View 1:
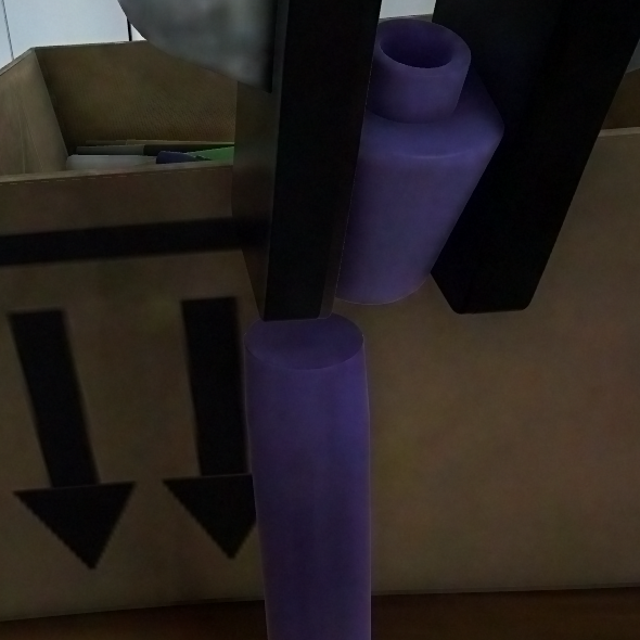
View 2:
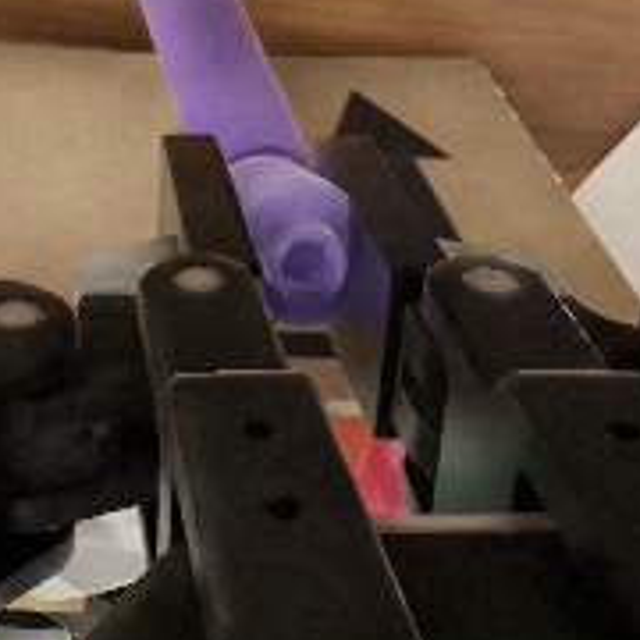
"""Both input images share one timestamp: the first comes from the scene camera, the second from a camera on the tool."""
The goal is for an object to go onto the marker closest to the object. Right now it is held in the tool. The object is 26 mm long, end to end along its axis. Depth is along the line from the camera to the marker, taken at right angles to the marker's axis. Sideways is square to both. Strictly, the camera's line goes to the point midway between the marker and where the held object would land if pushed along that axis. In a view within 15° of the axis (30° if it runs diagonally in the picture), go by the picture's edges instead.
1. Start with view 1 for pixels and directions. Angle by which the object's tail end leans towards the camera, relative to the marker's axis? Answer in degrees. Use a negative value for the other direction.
24
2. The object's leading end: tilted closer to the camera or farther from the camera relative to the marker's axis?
farther
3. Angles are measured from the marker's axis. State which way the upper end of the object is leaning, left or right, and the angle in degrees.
Right, 10 degrees
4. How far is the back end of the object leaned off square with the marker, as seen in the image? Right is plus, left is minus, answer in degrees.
10°
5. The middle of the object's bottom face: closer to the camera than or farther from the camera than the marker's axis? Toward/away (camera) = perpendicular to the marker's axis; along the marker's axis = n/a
closer
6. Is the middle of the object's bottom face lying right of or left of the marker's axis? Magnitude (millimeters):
6.5 mm right
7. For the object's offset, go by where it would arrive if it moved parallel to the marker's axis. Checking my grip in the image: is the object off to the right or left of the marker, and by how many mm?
Right, 6.5 mm
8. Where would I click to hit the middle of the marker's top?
(303, 335)
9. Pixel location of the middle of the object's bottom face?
(357, 250)
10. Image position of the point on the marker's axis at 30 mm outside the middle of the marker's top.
(297, 106)
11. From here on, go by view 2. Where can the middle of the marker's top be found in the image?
(263, 188)
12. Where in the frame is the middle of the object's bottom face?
(262, 212)
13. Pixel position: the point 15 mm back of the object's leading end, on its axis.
(285, 242)
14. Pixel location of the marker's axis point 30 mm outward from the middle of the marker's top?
(315, 335)
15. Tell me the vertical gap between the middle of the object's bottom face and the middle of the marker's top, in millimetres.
15.3
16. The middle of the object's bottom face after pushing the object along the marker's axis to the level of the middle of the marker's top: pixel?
(238, 143)
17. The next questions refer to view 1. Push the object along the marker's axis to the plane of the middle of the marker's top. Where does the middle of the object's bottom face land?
(356, 366)
